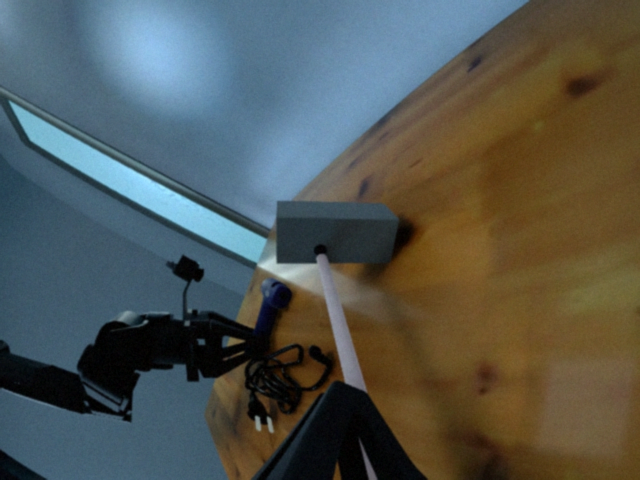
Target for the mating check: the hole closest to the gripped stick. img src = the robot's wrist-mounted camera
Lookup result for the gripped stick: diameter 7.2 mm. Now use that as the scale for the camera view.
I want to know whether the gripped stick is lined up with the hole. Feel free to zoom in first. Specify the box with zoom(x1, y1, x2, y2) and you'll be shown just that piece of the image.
zoom(260, 200, 360, 300)
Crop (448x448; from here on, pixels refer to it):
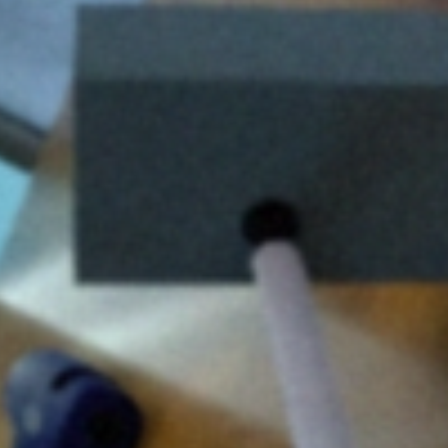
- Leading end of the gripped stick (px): [275, 260]
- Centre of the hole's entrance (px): [270, 225]
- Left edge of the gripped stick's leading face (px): [252, 266]
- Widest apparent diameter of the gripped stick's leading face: 48 px
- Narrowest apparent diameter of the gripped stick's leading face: 41 px
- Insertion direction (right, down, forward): [-0.12, -0.45, 0.88]
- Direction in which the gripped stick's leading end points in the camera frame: [-0.13, -0.44, 0.89]
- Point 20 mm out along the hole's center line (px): [288, 297]
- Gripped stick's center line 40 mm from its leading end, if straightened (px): [317, 424]
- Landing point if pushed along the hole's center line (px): [275, 257]

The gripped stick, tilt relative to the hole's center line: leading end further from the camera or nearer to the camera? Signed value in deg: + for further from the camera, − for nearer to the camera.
1

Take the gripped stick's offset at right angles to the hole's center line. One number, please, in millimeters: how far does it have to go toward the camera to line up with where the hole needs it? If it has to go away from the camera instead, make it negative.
+5.5 mm

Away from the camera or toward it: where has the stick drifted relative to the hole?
Away from it
